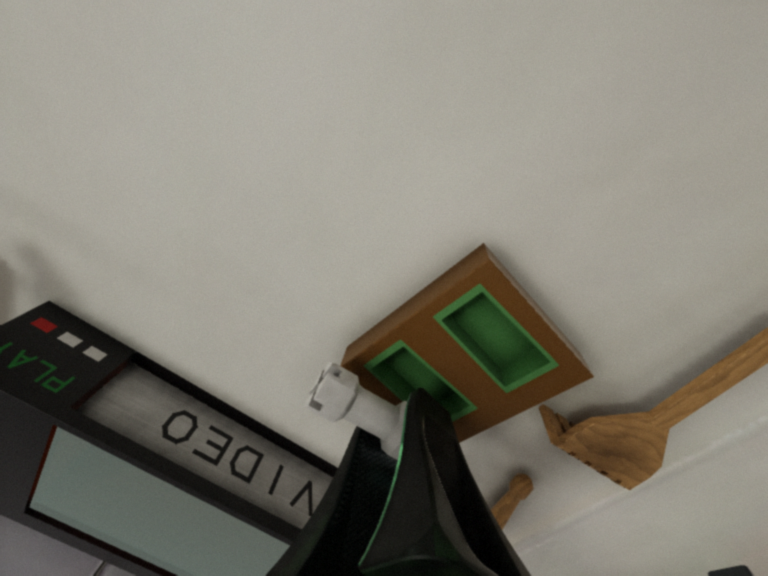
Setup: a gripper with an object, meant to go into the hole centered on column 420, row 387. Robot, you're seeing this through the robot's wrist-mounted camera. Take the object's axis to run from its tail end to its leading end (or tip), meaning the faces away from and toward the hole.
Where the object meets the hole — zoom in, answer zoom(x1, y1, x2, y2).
zoom(150, 170, 490, 510)
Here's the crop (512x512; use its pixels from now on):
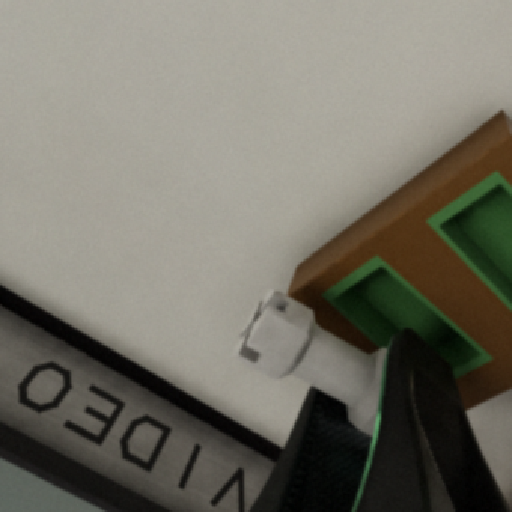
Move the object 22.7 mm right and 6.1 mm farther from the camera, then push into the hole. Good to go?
Not yet. Twist the object 13° clockwise, as seen from its tail end. Then make that move, and push it straight in.
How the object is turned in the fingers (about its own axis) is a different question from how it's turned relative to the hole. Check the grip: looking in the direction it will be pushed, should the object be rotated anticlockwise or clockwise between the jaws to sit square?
It should be rotated clockwise between the jaws.
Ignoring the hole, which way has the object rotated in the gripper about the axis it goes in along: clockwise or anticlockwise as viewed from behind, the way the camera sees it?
anticlockwise
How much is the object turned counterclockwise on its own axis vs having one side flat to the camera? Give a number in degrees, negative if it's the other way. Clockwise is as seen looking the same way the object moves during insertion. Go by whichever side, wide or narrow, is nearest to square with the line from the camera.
-23
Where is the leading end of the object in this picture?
(330, 331)
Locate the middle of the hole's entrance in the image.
(406, 328)
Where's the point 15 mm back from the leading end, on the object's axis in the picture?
(322, 372)
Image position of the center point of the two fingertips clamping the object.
(386, 375)
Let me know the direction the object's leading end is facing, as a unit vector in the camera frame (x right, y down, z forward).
[0.12, -0.48, 0.87]
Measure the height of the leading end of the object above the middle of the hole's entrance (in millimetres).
12.5
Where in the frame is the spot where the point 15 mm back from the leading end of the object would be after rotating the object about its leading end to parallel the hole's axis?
(321, 371)
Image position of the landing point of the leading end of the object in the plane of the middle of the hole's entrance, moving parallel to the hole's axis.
(337, 302)
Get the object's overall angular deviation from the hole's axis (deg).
1
